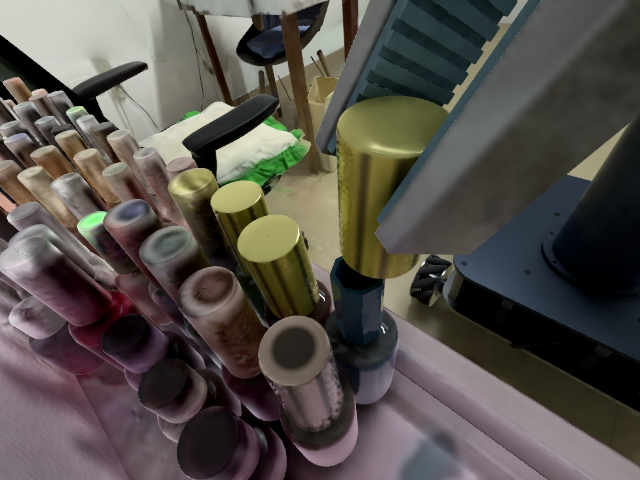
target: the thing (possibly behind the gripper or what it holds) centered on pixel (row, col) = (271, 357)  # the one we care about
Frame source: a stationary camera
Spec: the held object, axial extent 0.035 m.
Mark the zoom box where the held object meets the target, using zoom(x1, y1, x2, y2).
zoom(250, 80, 530, 360)
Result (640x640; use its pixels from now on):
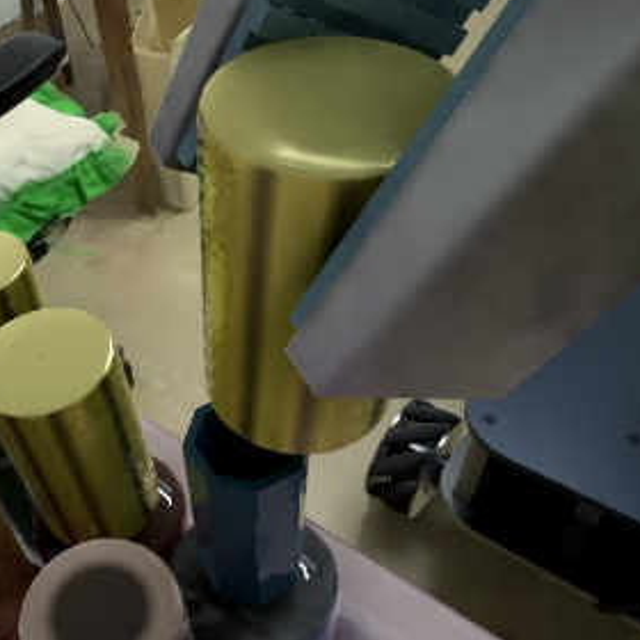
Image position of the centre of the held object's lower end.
(296, 379)
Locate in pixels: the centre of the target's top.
(246, 437)
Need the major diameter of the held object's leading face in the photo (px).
186 px
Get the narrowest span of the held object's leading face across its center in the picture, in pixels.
143 px
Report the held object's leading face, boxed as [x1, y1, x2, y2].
[204, 312, 390, 457]
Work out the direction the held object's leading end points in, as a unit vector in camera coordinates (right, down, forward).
[0.07, 0.63, 0.77]
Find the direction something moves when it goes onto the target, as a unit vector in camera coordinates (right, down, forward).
[0.11, 0.68, 0.72]
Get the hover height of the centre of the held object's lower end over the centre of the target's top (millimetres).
10.6 mm
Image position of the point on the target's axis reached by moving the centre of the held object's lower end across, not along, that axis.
(244, 382)
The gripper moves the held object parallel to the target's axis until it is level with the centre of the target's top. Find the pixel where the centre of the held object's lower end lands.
(293, 435)
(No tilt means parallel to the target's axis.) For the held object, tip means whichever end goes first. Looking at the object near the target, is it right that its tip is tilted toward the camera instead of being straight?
No
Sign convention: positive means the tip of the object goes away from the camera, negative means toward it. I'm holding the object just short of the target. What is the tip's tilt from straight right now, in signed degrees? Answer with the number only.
4
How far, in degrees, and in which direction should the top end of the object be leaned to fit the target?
3° to the left
